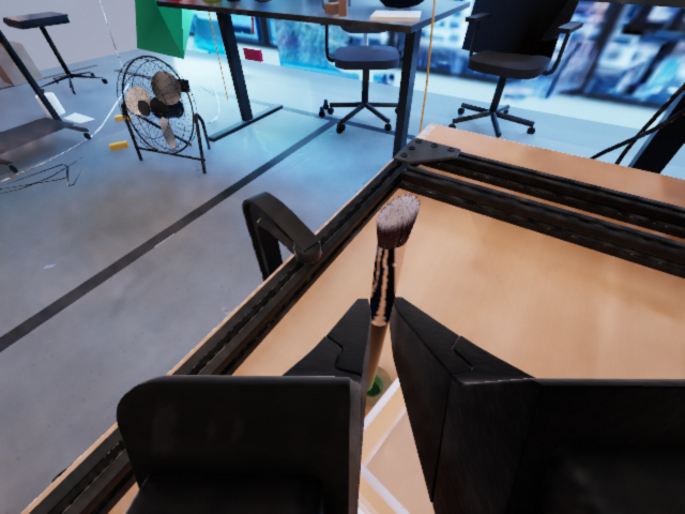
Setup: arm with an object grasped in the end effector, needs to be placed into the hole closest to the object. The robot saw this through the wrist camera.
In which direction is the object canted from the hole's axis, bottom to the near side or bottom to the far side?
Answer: Far side

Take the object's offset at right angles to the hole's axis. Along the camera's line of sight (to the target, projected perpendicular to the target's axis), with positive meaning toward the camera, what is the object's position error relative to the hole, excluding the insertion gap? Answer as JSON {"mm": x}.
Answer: {"mm": 2}

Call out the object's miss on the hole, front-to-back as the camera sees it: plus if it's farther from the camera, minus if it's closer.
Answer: -2 mm

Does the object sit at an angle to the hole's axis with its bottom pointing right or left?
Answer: Left

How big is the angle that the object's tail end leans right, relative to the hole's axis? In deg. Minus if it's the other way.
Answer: 2

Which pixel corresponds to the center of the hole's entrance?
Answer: [371, 384]

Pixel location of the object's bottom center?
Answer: [366, 385]

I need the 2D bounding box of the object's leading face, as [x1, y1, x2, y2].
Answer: [360, 380, 372, 392]

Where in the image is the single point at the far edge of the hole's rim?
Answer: [372, 374]

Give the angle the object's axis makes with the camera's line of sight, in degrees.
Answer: 16

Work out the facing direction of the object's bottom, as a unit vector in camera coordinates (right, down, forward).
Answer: [0.00, 0.62, 0.78]

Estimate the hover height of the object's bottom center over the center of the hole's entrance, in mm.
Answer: 2

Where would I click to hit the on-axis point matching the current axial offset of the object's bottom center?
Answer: [371, 383]

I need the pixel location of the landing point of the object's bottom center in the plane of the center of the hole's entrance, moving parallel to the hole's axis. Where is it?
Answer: [366, 387]
